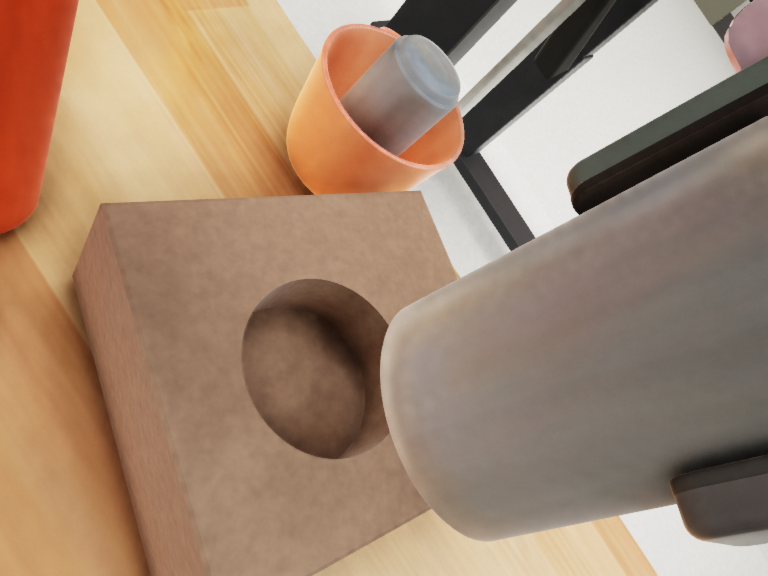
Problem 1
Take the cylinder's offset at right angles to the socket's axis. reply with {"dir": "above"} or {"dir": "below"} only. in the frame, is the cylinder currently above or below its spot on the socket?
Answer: {"dir": "below"}
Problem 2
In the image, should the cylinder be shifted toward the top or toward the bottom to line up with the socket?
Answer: Toward the top
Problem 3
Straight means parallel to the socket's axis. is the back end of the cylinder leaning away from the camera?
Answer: yes
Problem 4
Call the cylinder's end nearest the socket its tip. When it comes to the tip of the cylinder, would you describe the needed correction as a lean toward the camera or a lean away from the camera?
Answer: Away
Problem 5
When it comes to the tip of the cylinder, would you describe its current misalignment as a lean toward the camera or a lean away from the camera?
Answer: Toward
